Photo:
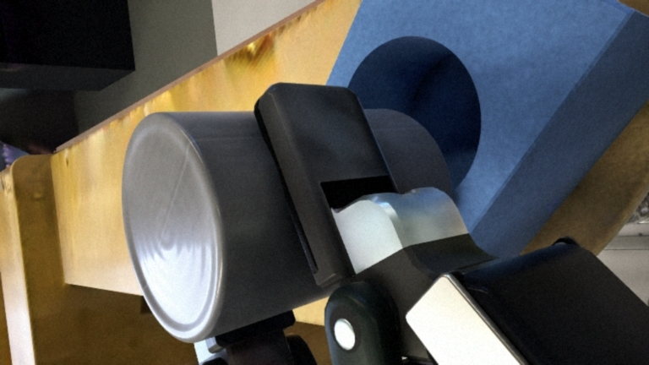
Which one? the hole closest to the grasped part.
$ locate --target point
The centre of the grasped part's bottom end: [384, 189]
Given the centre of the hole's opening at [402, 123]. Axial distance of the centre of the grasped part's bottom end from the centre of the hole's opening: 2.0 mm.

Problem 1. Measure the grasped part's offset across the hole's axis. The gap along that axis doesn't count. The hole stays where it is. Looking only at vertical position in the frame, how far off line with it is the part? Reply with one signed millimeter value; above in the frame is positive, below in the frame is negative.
-17.0 mm
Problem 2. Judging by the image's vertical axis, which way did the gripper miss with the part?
Down
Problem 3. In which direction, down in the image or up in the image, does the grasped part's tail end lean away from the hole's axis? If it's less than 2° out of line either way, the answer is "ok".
ok
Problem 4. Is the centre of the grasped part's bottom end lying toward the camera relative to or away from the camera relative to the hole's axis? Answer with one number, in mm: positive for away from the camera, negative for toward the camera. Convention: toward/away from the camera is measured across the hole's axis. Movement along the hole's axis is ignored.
6.5
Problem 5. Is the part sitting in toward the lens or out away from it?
out
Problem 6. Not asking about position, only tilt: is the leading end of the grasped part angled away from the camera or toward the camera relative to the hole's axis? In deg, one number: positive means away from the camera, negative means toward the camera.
-1.2
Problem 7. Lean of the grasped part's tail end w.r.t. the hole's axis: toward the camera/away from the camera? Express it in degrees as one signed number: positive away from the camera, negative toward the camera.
1.2
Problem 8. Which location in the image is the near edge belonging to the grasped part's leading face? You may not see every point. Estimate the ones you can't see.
[453, 187]
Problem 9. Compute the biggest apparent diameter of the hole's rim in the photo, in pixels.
172
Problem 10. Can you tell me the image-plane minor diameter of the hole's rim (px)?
139
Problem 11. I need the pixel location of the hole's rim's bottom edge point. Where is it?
[410, 209]
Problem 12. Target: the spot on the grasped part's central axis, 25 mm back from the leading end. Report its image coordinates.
[314, 202]
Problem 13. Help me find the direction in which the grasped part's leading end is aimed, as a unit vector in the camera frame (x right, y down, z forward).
[0.74, -0.11, 0.66]
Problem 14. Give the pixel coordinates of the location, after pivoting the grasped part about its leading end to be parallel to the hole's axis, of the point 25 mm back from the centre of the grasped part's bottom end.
[315, 200]
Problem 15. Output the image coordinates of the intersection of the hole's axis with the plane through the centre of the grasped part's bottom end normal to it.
[397, 124]
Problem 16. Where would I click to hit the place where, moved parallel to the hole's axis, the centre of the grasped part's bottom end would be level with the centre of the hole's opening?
[389, 189]
